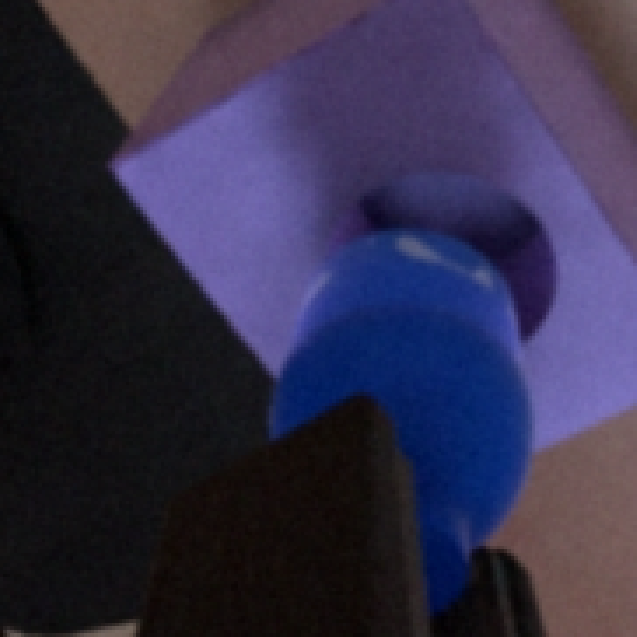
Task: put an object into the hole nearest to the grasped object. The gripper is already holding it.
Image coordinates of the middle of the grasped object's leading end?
[408, 318]

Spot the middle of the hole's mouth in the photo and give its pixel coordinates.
[441, 275]

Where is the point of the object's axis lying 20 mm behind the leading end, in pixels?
[402, 426]

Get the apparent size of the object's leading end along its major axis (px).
212 px

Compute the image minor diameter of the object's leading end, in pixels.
177 px

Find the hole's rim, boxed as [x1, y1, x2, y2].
[327, 172, 557, 369]

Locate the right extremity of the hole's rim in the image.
[556, 293]

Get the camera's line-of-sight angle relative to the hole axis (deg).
31.3°

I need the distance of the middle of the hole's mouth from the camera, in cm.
14.8 cm

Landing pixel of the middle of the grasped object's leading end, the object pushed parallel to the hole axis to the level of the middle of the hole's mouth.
[416, 275]

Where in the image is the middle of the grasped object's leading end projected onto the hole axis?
[435, 318]

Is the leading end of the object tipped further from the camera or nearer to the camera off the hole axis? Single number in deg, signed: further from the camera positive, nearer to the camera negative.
+1.5

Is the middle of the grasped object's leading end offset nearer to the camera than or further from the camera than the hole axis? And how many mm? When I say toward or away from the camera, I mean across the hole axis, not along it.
Further, 0.5 mm

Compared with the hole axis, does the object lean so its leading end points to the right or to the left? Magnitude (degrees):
Left, 3.6°

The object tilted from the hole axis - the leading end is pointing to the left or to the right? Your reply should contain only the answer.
Left
